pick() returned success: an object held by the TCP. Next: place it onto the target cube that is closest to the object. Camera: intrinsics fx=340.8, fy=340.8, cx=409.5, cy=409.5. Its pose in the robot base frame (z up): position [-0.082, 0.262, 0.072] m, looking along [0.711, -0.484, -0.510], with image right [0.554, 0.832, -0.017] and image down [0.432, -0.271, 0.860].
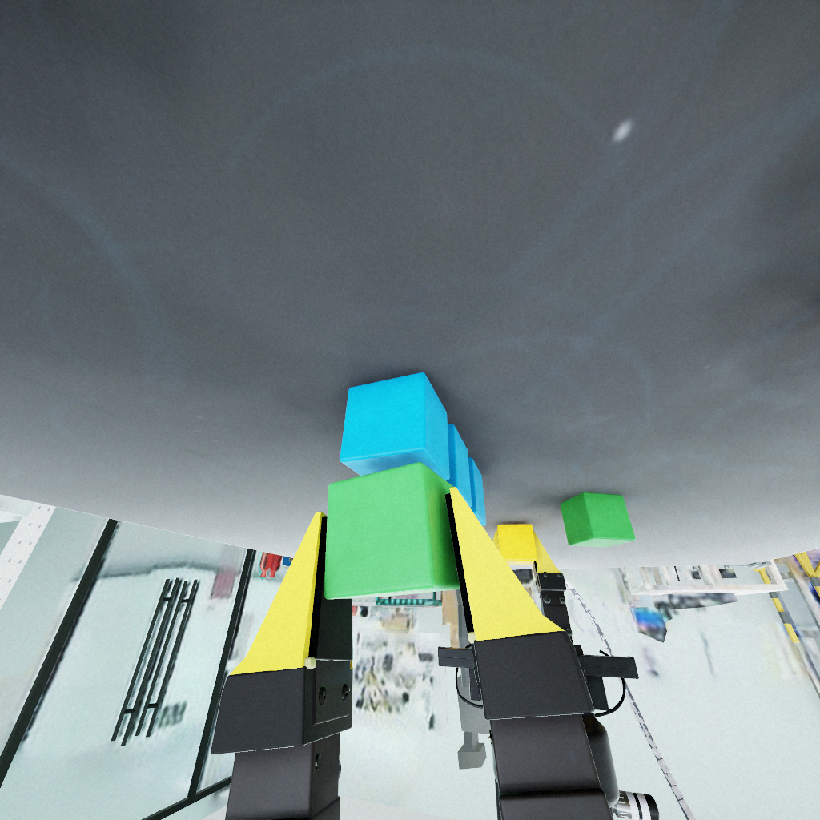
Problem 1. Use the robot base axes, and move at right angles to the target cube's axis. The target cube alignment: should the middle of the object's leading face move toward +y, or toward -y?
-y
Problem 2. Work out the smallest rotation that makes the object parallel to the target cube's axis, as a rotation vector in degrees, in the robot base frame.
[4, -4, 0]
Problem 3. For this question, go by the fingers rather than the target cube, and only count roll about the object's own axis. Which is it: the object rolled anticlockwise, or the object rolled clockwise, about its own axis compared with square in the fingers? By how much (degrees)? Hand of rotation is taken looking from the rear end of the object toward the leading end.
12.3° anticlockwise
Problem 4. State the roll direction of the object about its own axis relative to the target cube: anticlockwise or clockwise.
anticlockwise
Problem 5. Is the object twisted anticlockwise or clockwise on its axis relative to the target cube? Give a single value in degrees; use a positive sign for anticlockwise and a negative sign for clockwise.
+4.3
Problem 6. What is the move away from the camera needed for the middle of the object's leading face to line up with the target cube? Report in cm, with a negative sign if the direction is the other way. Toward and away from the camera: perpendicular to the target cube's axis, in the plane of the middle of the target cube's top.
+1.03
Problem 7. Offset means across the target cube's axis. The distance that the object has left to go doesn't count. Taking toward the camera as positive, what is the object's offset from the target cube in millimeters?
10.3 mm
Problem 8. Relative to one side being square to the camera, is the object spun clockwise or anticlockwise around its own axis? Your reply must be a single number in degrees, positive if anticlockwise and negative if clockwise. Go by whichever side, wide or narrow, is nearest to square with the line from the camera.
+25.9
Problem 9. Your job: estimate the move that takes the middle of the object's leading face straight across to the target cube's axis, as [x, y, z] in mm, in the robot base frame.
[8.5, -5.8, 0.0]
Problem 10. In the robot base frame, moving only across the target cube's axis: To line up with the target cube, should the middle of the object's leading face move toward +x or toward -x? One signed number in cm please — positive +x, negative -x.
+0.85
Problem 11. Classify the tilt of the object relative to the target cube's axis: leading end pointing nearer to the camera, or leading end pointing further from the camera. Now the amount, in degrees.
0.8° nearer
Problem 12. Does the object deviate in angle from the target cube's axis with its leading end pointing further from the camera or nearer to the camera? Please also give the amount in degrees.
0.8° nearer
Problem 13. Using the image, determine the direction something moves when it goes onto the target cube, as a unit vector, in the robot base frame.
[0.00, 0.00, -1.00]
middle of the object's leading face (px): (396, 485)
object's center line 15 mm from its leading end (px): (399, 535)
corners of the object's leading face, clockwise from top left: (326, 482), (421, 459), (456, 487), (378, 503)
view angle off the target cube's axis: 69.7°
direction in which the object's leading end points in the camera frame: [-0.08, -0.87, 0.49]
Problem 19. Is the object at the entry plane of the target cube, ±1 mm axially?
no
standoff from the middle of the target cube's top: 0.81 cm
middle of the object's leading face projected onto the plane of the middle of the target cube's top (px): (397, 460)
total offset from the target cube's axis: 1.03 cm
